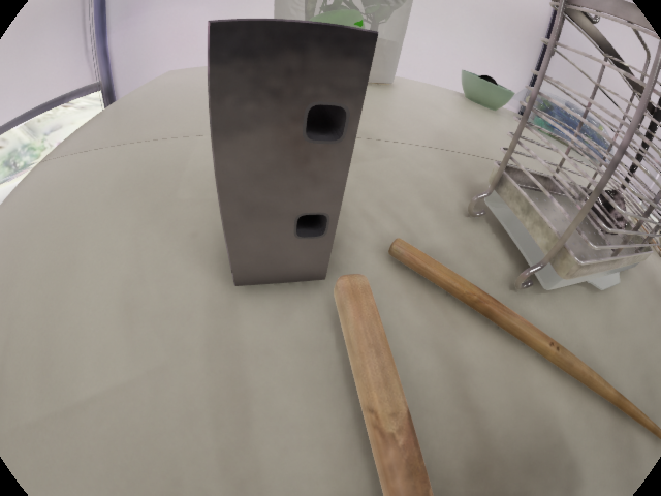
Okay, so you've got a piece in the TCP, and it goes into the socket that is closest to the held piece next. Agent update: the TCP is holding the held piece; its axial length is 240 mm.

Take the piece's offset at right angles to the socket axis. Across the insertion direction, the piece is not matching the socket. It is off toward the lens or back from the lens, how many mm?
Toward the lens, 5.8 mm.
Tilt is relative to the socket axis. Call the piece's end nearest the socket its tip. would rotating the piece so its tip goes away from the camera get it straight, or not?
yes
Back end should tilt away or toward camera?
toward
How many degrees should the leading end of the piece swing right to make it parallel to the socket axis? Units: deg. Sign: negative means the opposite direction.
-1
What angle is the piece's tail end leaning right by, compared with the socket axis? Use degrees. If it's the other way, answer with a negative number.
-1
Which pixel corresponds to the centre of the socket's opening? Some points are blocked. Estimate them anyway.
(311, 226)
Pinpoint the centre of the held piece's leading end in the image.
(348, 280)
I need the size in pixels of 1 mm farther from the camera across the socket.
2.4
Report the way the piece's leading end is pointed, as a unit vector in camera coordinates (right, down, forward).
[-0.20, -0.76, 0.62]
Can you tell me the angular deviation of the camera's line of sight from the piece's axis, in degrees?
59°
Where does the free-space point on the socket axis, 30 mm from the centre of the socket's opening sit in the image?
(333, 312)
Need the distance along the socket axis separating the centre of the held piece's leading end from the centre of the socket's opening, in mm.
26.3 mm
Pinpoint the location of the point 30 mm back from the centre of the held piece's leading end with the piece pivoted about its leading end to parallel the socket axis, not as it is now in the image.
(389, 412)
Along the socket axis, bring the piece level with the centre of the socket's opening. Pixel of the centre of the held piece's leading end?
(325, 207)
